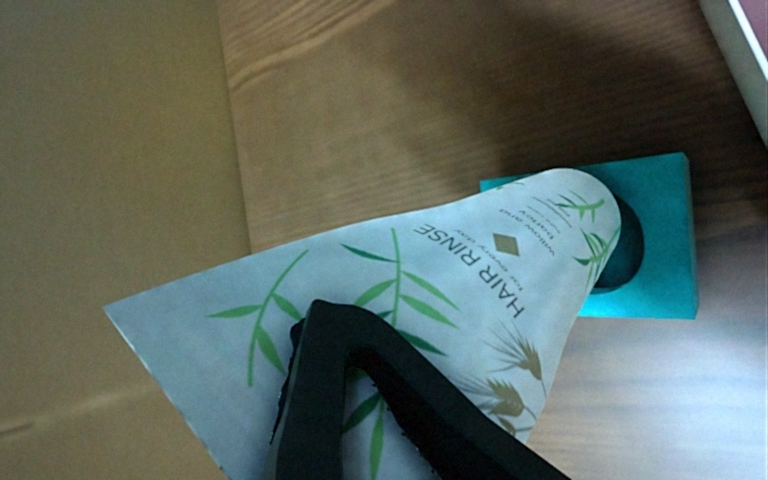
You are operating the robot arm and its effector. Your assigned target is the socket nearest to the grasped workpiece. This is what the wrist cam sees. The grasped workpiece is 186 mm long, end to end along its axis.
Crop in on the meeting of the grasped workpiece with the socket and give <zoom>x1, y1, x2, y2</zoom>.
<zoom>310, 30, 740, 460</zoom>
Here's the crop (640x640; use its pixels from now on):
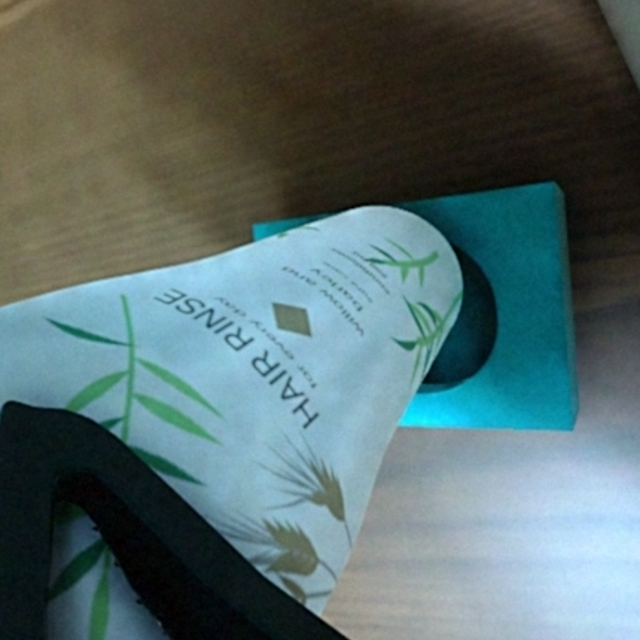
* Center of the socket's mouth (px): [407, 314]
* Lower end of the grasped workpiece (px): [377, 284]
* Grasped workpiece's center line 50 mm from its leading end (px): [320, 326]

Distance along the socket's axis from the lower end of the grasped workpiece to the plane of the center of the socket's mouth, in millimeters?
Can't tell exactly when looking along the axis: probably 0 to 19 mm. A side view would settle it.
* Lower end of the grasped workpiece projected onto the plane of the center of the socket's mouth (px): [384, 284]
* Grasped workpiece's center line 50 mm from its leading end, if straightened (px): [322, 287]

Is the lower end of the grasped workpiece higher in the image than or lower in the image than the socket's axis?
Higher

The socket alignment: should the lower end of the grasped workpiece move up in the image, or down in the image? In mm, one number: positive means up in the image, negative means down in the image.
-9.3

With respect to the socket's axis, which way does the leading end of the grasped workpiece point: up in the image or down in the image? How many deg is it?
Up, 11°

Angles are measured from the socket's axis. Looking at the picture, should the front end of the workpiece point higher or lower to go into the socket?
lower

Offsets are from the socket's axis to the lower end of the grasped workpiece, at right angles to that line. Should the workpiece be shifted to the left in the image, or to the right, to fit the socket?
It should be shifted to the right.

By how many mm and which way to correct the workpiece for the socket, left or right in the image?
7.1 mm right
